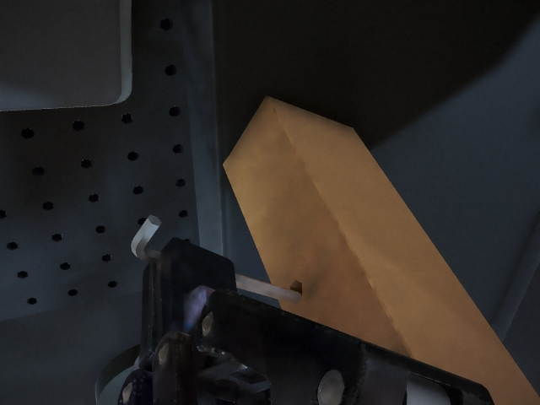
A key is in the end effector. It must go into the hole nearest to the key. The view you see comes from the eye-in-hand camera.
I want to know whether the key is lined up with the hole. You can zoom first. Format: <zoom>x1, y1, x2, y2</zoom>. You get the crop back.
<zoom>210, 220, 340, 350</zoom>
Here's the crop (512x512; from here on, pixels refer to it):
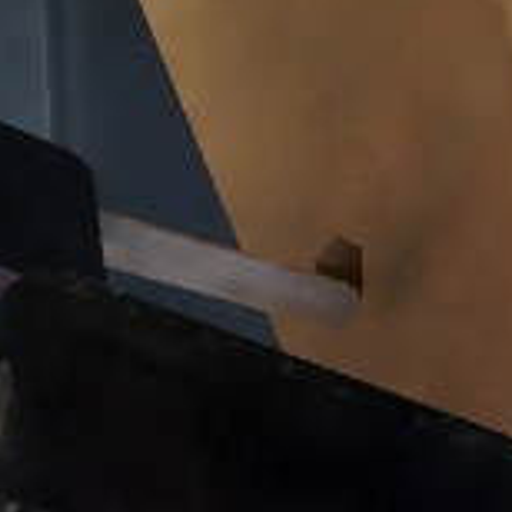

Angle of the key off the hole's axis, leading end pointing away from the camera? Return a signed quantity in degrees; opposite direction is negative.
0.8

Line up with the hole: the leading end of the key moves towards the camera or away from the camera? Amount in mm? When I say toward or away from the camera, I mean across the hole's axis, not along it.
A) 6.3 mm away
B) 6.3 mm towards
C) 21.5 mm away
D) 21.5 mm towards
A

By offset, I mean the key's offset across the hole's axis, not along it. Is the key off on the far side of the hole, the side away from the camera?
No

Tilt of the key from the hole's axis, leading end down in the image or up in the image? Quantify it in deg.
5.5° down
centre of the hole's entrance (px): [338, 277]
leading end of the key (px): [343, 307]
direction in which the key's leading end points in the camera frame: [0.78, 0.31, 0.54]
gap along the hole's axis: 3.8 mm
